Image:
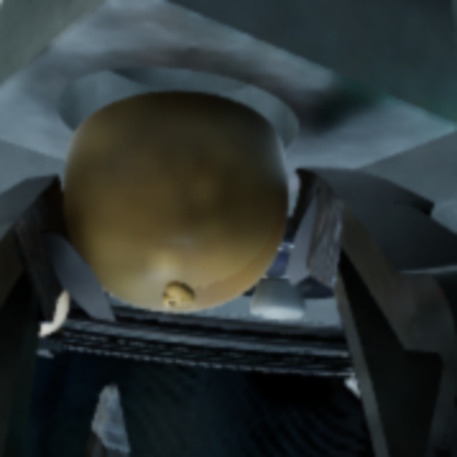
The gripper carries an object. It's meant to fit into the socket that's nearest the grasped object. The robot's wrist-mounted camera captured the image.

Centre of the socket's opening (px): (175, 124)
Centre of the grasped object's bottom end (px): (173, 160)
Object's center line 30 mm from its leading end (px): (178, 284)
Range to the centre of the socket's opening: 16.7 cm
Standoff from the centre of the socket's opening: 7.1 mm
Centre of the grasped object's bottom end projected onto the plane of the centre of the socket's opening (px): (176, 129)
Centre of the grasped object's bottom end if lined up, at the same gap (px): (171, 155)

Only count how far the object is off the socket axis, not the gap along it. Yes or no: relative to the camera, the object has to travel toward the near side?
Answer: Yes

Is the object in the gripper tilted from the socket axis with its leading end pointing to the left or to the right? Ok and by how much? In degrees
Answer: Left, 7°

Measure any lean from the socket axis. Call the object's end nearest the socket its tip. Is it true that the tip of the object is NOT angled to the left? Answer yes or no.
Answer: no

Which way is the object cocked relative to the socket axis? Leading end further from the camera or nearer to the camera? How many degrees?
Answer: Further, 17°

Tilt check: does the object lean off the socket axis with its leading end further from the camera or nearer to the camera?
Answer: Further
